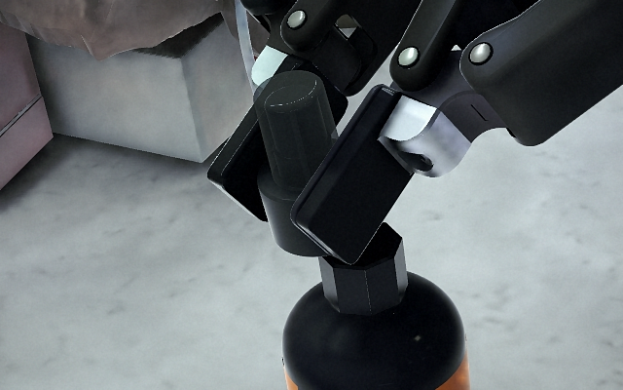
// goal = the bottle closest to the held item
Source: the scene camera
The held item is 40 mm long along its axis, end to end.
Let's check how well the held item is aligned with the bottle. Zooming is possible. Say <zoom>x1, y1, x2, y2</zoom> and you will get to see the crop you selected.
<zoom>150, 70, 410, 330</zoom>
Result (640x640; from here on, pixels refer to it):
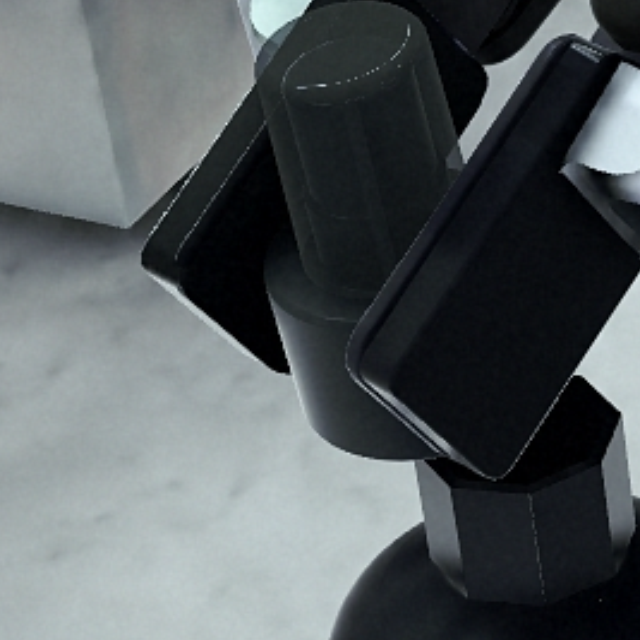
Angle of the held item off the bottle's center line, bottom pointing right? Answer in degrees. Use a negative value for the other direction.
+5
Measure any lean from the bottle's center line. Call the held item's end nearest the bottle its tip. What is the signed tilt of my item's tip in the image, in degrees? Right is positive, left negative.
5°
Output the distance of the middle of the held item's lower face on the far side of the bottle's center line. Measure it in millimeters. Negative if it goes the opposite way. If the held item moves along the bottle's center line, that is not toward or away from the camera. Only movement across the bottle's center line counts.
+5.8
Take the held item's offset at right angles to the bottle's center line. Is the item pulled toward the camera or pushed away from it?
pushed
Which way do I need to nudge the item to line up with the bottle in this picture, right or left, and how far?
Right, 7.9 mm
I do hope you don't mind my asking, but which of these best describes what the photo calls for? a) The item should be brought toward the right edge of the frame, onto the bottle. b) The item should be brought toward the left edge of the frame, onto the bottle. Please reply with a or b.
a
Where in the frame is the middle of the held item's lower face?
[428, 380]
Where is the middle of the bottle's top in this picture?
[516, 429]
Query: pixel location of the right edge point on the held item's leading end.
[556, 352]
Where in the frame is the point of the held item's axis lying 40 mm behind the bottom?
[338, 46]
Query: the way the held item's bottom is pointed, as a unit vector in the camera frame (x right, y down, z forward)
[0.21, 0.78, 0.58]
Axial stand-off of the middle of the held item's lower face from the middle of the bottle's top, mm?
3.3 mm
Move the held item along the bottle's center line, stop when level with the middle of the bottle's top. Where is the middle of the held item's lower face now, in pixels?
[433, 407]
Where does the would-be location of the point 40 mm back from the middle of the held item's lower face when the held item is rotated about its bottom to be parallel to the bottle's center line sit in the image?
[372, 32]
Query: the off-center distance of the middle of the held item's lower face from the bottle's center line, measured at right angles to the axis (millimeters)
9.8 mm
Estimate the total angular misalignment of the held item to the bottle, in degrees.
5 degrees
